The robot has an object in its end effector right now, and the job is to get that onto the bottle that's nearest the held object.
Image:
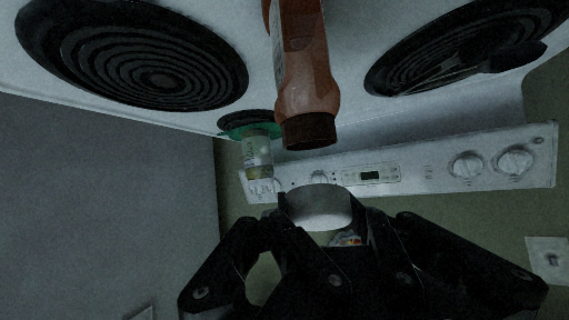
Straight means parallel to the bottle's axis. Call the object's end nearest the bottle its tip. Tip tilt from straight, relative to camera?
26° away from the camera.
